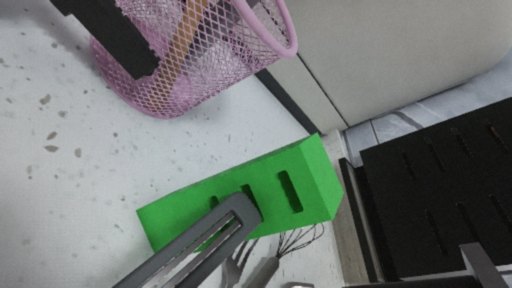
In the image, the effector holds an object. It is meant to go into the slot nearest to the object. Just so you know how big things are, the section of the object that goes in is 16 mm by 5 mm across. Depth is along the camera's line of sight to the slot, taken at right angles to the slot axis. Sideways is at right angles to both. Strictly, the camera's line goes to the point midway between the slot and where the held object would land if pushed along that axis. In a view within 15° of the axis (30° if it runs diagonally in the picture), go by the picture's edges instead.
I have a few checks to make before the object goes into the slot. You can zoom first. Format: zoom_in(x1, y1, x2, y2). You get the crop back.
zoom_in(140, 120, 300, 280)
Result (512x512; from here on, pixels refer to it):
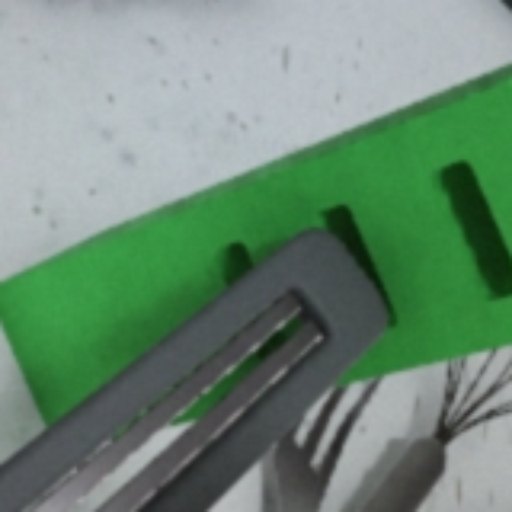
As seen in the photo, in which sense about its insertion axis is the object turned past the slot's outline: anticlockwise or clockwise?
anticlockwise
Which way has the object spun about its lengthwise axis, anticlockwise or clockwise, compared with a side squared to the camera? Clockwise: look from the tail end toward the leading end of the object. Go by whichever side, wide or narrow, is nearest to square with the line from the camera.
Clockwise
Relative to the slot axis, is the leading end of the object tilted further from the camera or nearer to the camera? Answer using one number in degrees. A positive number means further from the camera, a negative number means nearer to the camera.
-20.0
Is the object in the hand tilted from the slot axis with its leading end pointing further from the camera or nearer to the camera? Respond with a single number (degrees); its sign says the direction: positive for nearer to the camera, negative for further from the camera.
20.0
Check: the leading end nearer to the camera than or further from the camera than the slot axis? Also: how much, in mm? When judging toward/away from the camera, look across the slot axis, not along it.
Nearer, 0.3 mm
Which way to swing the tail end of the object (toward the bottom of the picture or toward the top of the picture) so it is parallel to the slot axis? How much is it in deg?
Up, 0.4°
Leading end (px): [352, 271]
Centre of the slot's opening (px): [355, 269]
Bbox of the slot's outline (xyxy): [310, 202, 401, 335]
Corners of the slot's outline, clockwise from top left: [310, 215], [346, 202], [401, 325], [363, 335]
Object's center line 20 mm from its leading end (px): [237, 373]
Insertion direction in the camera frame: [0.43, -0.19, 0.88]
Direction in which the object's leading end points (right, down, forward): [0.61, -0.40, 0.68]
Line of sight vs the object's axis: 55.6°
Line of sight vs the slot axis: 35.4°
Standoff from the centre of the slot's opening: 1.1 mm
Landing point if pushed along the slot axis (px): [356, 268]
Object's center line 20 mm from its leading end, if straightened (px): [267, 346]
